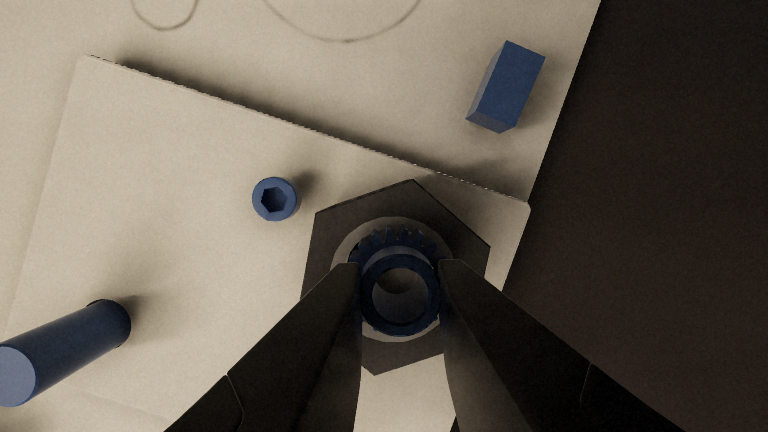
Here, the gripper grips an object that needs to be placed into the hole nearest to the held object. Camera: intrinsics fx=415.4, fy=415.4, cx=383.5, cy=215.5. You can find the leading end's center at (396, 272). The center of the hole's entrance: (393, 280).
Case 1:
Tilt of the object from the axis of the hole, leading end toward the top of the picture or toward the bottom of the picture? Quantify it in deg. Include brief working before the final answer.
Leading end at (396, 272)
20 mm back along its center line: (400, 295)
If it were straight, that would be at (398, 295)
The difference has a component of 0.3 px toward the top of the picture
At about 5.34 px/mm, that's 0.3 / 5.34 = 0.1 mm
Its rear end leans asin(0.1 / 20) = 0° that way
So: 0°
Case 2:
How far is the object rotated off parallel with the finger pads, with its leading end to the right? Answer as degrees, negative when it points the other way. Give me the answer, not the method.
-1
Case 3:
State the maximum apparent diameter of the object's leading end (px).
97 px
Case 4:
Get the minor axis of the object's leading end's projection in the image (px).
94 px
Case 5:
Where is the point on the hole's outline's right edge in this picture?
(445, 280)
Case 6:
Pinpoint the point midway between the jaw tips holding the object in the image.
(391, 285)
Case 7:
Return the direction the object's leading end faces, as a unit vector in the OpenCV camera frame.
[-0.01, -0.08, 1.00]
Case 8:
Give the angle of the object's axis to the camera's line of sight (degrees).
12°
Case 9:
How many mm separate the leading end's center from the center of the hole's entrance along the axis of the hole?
Can't tell exactly from nearly end-on: about 0 to 6 mm. A side view would settle it.
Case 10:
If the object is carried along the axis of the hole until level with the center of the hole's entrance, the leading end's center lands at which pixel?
(396, 270)
